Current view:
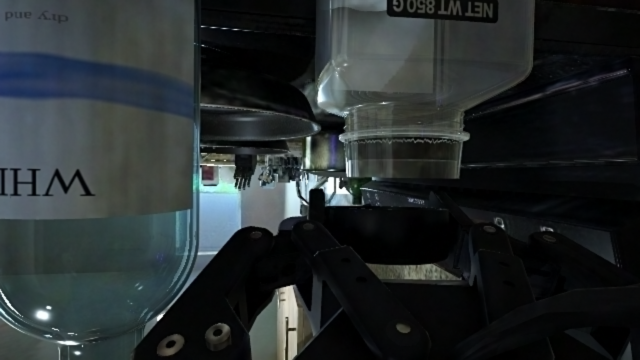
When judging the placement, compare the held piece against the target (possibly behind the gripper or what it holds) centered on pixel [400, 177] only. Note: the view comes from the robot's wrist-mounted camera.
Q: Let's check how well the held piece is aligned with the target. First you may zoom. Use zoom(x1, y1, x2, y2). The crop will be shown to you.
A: zoom(220, 110, 450, 340)
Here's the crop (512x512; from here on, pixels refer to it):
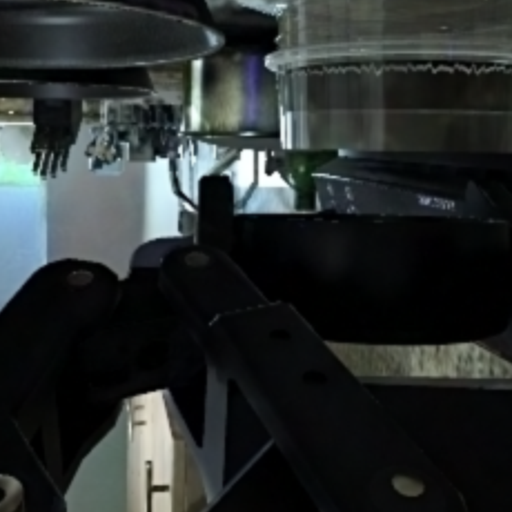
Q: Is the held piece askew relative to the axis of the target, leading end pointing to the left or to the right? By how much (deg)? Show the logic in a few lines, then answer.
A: Leading end at (364,217)
20 mm back along its center line: (363,316)
If it were straight, that would be at (362,315)
The difference has a component of 1.5 px to the right
At about 5.04 px/mm, that's 1.5 / 5.04 = 0.3 mm
Its rear end leans asin(0.3 / 20) = 1° that way, so its leading end points to the left
Final answer: 1° left
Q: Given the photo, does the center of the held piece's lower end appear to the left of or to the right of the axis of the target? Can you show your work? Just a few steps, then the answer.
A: Leading end at (364,217), target at (401,149)
Gap along the axis ≈ 13.8 mm
Pushed straight on, it lands at (365,149)
Its miss has a component of 36.3 px to the left
Scale that way ≈ 5.07 px/mm
Offset = 36.3 / 5.07 = 7.2 mm
Final answer: left
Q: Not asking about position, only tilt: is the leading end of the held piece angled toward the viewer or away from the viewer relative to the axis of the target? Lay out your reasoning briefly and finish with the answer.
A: Leading end at (364,217)
20 mm back along its center line: (363,316)
If it were straight, that would be at (362,315)
The difference has a component of 1.7 px toward the viewer
At about 1.17 px/mm, that's 1.7 / 1.17 = 1.5 mm
Its rear end leans asin(1.5 / 20) = 4° that way, so its leading end points away from the viewer
Final answer: away
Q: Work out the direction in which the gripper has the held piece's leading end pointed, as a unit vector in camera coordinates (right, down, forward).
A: [0.02, -1.00, 0.05]
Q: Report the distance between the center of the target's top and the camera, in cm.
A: 15.0 cm
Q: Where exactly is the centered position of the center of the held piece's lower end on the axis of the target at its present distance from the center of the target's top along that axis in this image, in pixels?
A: (400,218)
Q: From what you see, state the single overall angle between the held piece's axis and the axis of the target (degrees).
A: 4
